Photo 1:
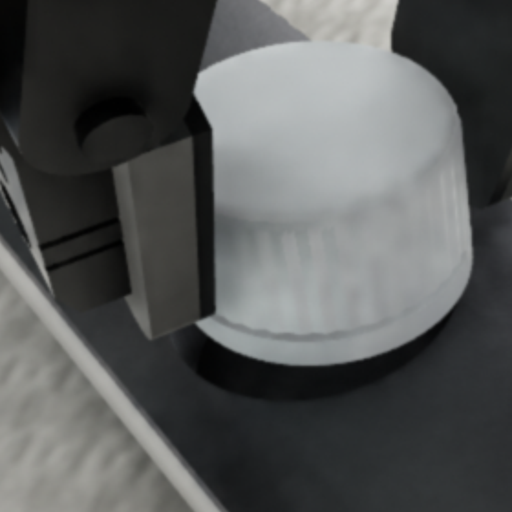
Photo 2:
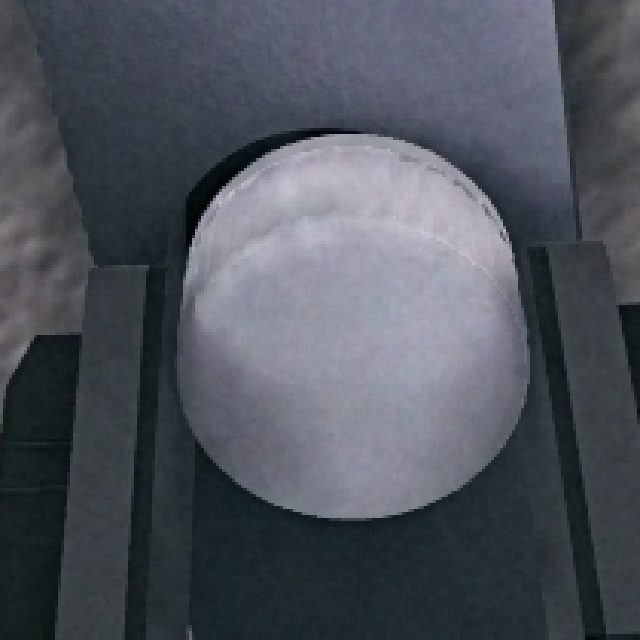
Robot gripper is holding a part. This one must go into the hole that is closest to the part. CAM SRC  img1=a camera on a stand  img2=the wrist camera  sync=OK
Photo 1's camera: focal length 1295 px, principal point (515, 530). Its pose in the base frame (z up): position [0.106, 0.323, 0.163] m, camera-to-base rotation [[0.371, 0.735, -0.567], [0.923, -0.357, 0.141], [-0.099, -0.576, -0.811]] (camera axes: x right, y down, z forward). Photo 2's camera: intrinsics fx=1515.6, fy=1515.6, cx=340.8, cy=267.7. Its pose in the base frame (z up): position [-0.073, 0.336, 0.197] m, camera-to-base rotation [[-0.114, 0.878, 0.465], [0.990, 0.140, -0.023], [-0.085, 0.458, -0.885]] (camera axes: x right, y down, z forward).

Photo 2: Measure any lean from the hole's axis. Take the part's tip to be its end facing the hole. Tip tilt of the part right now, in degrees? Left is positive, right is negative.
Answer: +5°

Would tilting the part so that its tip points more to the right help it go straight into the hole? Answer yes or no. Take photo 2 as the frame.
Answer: yes

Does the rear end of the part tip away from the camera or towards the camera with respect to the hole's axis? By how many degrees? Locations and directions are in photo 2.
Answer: 1° towards

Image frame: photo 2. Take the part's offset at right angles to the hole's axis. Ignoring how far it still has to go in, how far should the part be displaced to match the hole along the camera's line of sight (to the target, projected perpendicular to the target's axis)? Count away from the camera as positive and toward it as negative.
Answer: +1 mm

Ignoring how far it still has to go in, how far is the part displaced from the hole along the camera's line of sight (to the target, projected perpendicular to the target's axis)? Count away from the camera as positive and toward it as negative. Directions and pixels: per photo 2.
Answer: -1 mm

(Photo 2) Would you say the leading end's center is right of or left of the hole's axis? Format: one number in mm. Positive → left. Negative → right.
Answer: -2

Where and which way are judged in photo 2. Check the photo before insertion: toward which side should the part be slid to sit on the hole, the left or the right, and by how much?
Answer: The left, 2 mm
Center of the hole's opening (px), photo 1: (314, 287)
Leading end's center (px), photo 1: (326, 264)
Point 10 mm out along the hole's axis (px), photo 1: (292, 216)
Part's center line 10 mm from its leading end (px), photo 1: (313, 188)
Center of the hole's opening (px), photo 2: (329, 283)
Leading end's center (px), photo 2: (350, 285)
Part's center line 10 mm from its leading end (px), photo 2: (351, 335)
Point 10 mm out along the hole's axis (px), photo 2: (319, 333)
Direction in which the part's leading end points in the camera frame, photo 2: [-0.01, -0.45, 0.89]
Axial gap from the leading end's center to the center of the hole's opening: 2 mm
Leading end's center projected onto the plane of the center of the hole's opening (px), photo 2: (351, 277)
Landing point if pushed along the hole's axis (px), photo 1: (329, 275)

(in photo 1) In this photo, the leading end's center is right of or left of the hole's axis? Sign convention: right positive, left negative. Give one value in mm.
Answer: 2
